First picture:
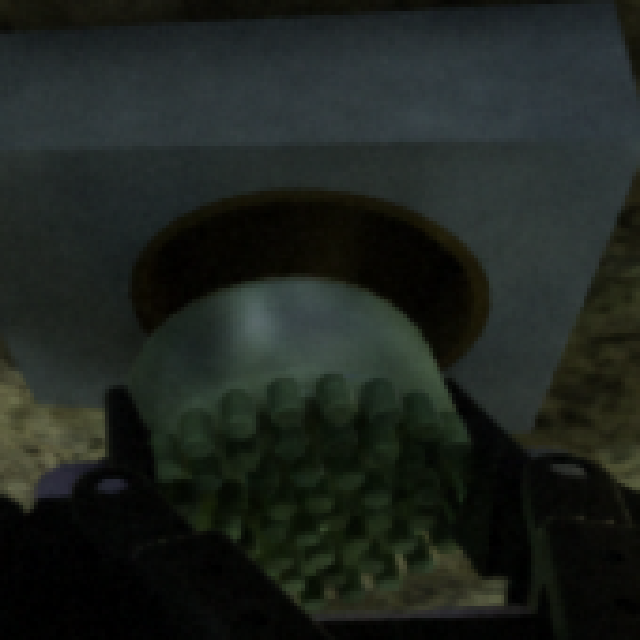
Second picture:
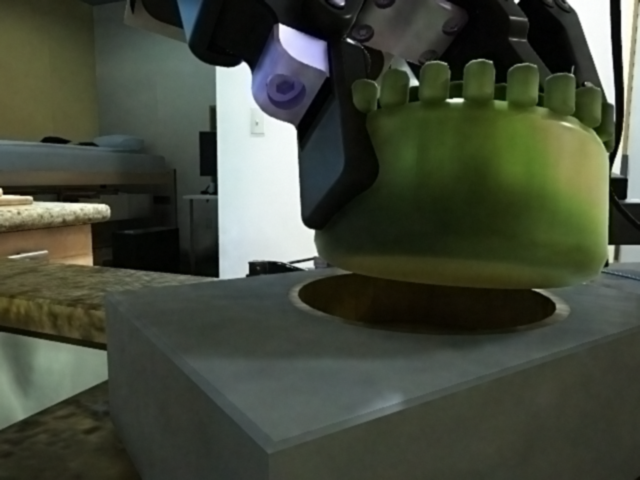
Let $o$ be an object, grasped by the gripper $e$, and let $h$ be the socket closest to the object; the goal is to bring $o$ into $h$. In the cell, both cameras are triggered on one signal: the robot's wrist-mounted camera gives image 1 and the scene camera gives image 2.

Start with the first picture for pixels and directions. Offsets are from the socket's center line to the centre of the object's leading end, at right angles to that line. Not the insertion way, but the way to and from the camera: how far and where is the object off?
14.3 mm too far from the camera
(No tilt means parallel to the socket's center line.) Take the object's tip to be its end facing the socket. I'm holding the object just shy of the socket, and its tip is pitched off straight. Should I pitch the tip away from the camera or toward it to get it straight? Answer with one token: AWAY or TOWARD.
TOWARD
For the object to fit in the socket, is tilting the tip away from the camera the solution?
No
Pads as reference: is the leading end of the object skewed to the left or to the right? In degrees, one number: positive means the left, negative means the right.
0.0
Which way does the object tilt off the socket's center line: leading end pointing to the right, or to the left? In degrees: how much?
left, 12.6°
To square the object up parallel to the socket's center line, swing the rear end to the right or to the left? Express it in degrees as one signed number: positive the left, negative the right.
12.6
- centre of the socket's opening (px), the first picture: (301, 311)
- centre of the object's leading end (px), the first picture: (272, 380)
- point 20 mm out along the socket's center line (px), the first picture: (296, 399)
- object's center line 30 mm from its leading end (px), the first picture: (299, 503)
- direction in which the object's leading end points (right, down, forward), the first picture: [-0.03, -0.67, 0.74]
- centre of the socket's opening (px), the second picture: (420, 293)
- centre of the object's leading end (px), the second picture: (448, 275)
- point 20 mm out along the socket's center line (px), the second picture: (423, 214)
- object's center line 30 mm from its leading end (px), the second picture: (456, 146)
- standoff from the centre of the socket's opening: 7.6 mm
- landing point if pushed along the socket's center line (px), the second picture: (447, 308)
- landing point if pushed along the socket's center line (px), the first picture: (274, 350)
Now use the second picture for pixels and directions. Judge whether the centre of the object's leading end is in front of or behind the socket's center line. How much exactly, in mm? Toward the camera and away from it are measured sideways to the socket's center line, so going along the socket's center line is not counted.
in front, 13.8 mm
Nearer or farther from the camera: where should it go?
farther
